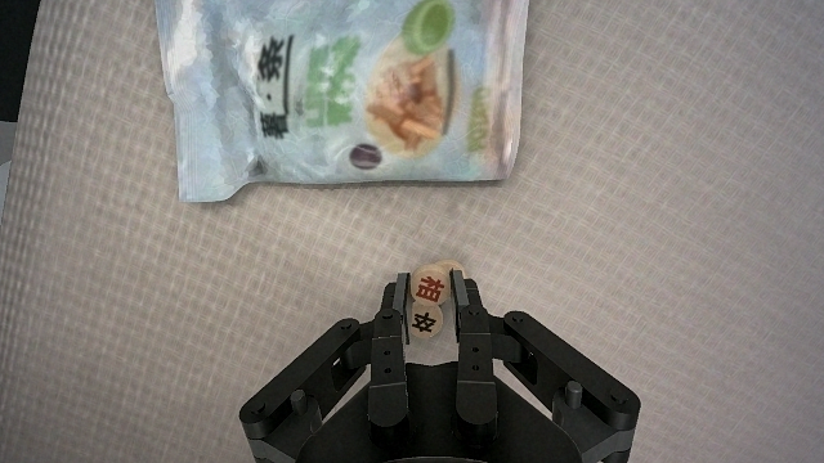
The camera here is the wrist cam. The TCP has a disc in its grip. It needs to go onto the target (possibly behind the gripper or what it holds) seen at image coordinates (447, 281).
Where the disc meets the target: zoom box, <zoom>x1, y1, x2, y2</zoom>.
<zoom>370, 200, 500, 330</zoom>
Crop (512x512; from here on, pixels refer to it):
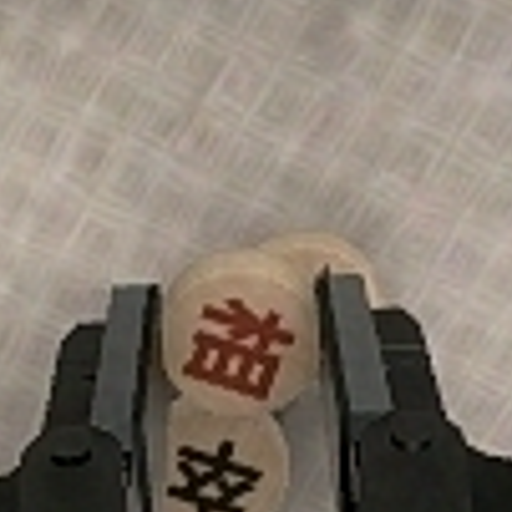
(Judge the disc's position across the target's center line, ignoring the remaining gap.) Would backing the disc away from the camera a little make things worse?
No
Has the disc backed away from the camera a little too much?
No
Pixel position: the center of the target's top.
(308, 317)
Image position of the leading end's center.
(240, 317)
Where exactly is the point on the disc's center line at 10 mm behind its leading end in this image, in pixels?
(240, 344)
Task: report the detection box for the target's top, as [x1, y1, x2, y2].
[235, 246, 381, 386]
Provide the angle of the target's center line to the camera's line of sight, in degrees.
20
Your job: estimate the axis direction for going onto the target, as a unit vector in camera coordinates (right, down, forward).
[0.03, -0.20, 0.98]
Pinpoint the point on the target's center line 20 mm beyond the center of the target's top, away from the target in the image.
(317, 364)
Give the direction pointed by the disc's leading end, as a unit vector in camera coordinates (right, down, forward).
[0.05, -0.25, 0.97]
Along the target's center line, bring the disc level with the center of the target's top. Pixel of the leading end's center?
(238, 296)
